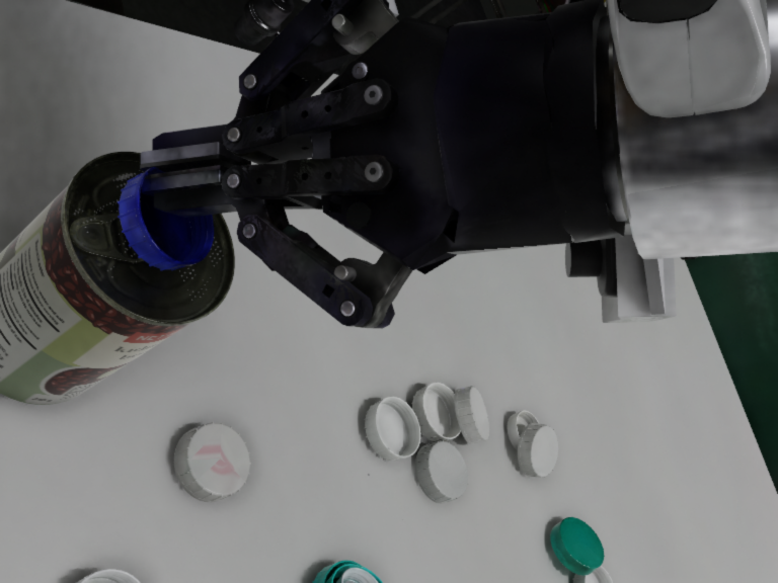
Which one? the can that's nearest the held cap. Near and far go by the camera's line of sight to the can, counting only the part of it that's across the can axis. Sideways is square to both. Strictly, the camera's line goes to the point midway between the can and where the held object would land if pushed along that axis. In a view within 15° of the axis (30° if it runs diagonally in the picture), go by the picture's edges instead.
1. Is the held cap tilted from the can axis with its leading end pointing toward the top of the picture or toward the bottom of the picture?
up

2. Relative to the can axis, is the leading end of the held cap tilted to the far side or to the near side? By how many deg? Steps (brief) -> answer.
Leading end at (156, 223)
10 mm back along its center line: (174, 215)
If it were straight, that would be at (169, 211)
The difference has a component of 1.8 px to the far side
At about 1.94 px/mm, that's 1.8 / 1.94 = 0.9 mm
Its back end leans asin(0.9 / 10) = 5° that way, so its leading end points to the near side
Answer: 5° to the near side

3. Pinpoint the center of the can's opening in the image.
(156, 235)

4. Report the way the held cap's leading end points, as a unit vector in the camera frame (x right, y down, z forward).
[-0.84, 0.24, 0.48]

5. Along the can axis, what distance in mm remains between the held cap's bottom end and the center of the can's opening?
6.4 mm

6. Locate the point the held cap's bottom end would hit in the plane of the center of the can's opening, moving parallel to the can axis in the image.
(147, 229)
